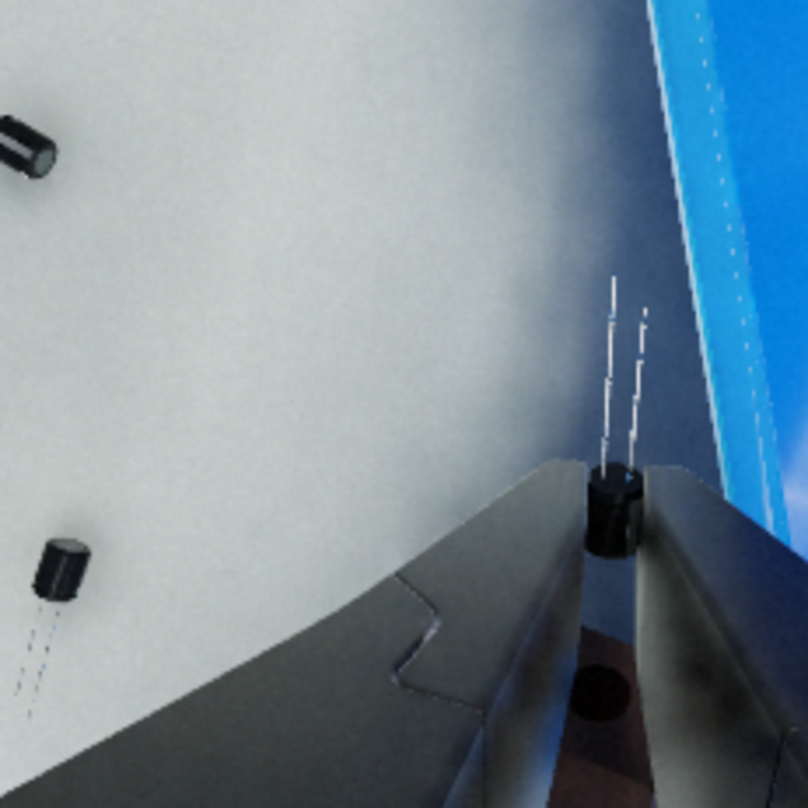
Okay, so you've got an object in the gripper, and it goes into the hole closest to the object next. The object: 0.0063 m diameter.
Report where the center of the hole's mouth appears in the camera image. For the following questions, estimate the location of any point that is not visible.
(597, 693)
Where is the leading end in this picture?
(610, 543)
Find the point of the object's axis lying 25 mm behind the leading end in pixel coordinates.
(628, 316)
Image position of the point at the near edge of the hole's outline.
(595, 722)
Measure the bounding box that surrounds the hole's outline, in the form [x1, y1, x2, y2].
[562, 665, 631, 721]
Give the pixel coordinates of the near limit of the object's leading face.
(609, 564)
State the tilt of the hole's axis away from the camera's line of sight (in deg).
38 degrees
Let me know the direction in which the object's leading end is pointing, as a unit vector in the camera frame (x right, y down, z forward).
[-0.03, 0.84, 0.54]
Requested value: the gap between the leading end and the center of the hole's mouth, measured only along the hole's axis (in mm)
21.8 mm
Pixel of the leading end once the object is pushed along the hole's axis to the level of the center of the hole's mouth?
(601, 682)
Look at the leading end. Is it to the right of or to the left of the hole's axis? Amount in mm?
Right, 0.3 mm
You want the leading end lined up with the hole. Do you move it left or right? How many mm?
Left, 0.3 mm
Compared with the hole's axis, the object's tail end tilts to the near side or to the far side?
Far side
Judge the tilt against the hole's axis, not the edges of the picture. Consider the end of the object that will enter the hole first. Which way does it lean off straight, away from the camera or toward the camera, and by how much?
Toward the camera, 7°
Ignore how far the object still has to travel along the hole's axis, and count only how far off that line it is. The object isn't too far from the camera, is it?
Yes, it is.
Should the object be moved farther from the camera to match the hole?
No
